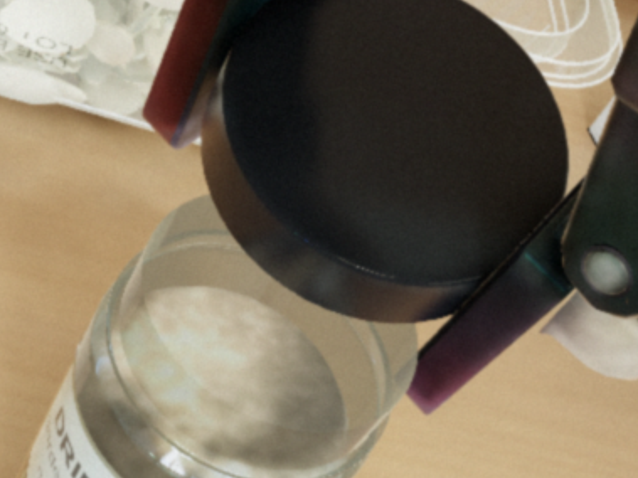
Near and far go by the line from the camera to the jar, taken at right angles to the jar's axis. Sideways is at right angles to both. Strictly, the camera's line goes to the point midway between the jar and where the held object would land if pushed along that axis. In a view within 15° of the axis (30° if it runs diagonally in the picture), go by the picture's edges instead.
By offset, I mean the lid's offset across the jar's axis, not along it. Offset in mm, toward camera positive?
-19.6 mm
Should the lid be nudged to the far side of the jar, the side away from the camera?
No
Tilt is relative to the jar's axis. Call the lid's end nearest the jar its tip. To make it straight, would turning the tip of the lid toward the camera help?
Yes
